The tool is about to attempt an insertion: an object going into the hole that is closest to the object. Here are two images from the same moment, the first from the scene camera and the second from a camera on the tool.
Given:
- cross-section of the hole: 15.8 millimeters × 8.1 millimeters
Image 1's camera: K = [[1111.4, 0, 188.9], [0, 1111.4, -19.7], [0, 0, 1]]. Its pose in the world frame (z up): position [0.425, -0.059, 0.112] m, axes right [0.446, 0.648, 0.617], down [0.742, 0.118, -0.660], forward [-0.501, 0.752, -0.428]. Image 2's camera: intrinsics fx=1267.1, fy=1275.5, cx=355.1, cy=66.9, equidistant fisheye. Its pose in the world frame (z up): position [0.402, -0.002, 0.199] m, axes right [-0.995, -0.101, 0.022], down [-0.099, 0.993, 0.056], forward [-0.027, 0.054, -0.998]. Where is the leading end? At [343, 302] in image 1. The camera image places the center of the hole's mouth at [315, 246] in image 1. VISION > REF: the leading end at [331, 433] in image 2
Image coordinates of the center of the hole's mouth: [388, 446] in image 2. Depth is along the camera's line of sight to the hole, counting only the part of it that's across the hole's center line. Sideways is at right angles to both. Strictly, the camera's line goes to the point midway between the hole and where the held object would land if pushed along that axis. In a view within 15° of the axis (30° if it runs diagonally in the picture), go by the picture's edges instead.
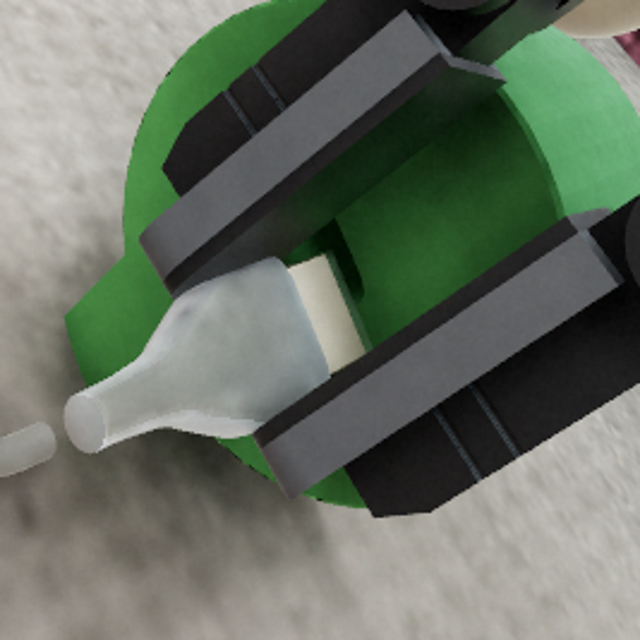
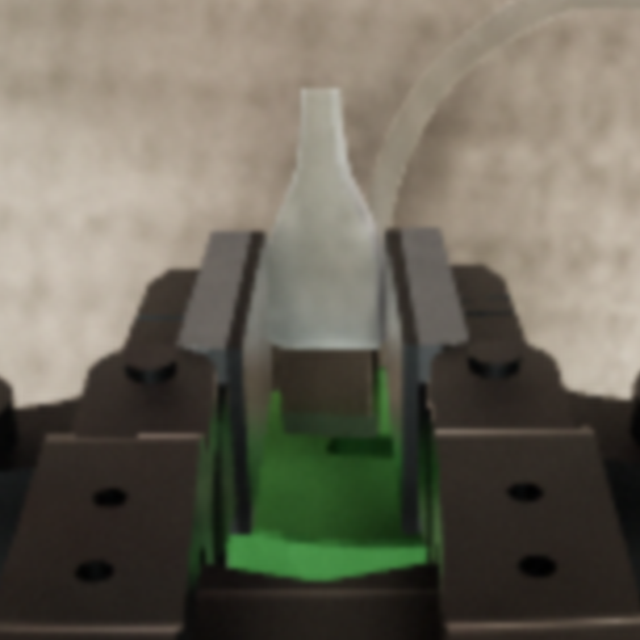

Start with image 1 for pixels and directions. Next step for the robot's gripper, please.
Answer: Move the object 7.0 mm toward the top of the picture and 2.0 mm to the far side. Then push it straight in.
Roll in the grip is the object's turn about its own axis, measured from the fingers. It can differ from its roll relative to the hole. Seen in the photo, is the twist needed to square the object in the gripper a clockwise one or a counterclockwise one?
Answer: It's a counterclockwise twist.
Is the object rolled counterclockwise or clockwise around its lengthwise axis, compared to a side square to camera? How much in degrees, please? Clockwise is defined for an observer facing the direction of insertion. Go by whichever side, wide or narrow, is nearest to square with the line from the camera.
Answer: 3° clockwise
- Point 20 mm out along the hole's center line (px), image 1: [221, 279]
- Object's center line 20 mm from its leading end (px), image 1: [245, 348]
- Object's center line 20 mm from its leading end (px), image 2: [326, 281]
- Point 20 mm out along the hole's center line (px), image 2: [385, 296]
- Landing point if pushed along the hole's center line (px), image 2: [332, 448]
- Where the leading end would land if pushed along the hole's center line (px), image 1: [352, 299]
